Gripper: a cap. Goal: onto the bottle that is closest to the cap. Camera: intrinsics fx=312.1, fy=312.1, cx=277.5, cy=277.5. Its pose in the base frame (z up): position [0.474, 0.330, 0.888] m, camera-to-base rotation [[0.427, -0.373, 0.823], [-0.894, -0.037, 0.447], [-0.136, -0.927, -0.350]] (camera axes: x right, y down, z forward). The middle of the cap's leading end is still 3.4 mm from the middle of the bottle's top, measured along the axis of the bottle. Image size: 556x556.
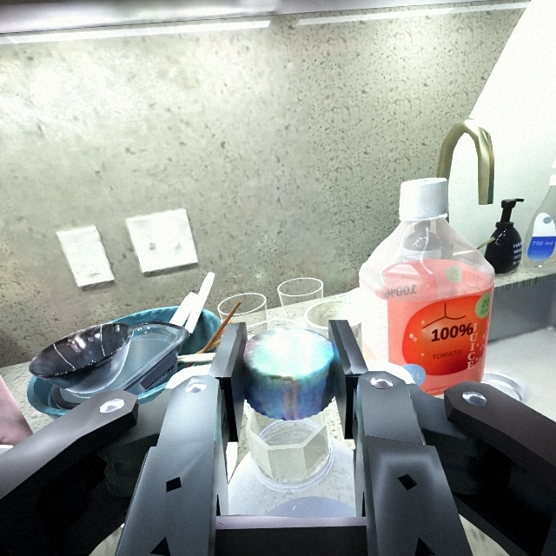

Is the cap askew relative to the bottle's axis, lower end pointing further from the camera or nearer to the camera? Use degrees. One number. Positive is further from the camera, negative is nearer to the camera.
-1
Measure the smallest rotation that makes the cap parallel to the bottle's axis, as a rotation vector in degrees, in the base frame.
[-5, -4, 0]
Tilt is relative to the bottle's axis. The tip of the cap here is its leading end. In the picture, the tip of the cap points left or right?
left
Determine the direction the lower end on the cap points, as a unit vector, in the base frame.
[-0.07, 0.08, -0.99]
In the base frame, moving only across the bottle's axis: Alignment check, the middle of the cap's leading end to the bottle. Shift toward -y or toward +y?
-y
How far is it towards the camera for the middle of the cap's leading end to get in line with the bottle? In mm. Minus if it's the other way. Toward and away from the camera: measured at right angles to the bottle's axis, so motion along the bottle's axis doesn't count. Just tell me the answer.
9.8
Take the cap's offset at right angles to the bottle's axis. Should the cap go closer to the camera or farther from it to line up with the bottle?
Closer
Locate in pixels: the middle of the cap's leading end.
(288, 386)
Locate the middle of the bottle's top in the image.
(285, 414)
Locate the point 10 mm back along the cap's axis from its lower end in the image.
(288, 363)
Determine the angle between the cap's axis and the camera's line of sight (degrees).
52
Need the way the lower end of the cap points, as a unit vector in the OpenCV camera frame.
[0.03, 0.95, 0.32]
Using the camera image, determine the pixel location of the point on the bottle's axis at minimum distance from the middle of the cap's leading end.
(284, 407)
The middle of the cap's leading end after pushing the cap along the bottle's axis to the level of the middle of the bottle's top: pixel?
(289, 393)
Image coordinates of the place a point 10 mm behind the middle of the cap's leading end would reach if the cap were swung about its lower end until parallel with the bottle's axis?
(285, 363)
